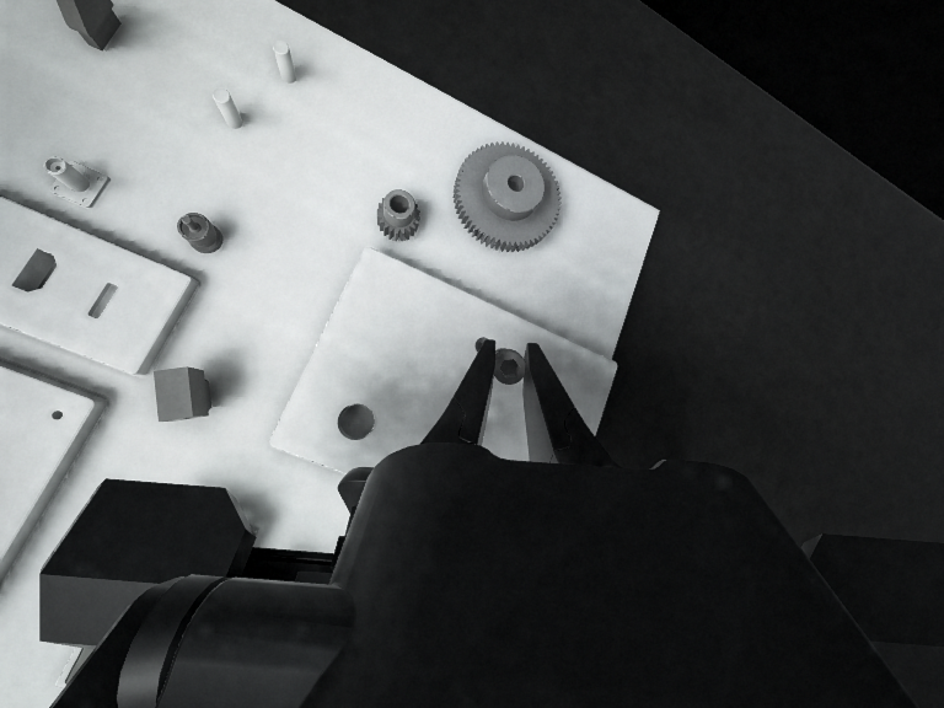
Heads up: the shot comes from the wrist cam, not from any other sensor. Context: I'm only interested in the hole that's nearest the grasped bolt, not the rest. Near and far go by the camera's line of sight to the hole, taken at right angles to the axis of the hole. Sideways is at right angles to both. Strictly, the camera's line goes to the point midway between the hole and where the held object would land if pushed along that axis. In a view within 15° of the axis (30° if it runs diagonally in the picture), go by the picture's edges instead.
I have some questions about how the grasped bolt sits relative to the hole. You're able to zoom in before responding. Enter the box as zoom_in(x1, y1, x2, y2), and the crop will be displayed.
zoom_in(420, 310, 550, 440)
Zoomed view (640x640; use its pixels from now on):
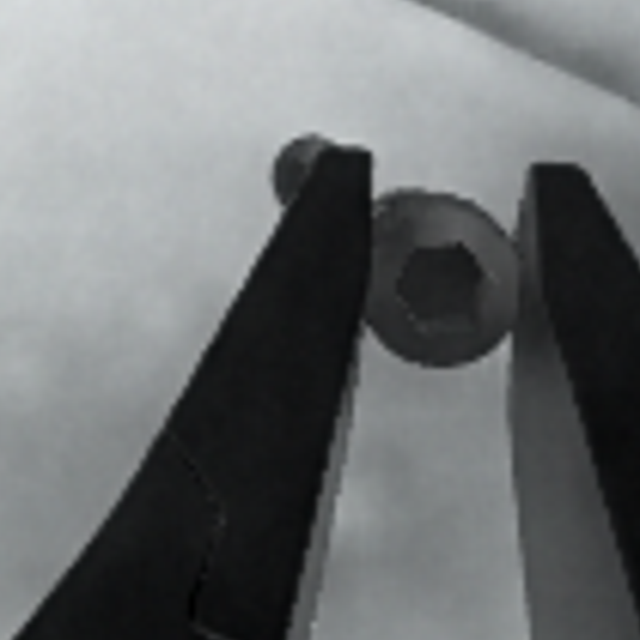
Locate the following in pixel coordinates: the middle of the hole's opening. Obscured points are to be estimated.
(314, 177)
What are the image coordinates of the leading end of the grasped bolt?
(406, 230)
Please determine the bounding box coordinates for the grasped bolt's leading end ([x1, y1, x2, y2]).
[361, 186, 451, 274]
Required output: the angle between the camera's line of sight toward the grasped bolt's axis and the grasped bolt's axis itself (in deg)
11
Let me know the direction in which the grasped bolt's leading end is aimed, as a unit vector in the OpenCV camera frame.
[-0.02, -0.15, 0.99]
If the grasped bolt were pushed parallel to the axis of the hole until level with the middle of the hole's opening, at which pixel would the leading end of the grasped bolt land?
(321, 266)
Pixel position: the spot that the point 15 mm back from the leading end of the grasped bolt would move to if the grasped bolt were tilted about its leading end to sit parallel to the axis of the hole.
(460, 207)
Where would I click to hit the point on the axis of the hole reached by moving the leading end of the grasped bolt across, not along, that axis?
(398, 127)
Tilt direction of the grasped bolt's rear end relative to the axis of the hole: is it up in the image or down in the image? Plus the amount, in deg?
9° down
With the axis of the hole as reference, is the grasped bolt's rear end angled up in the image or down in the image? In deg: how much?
9° down
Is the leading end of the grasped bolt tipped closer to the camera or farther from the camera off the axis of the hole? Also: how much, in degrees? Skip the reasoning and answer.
18° farther
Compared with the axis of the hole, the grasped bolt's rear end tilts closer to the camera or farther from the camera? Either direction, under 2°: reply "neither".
closer
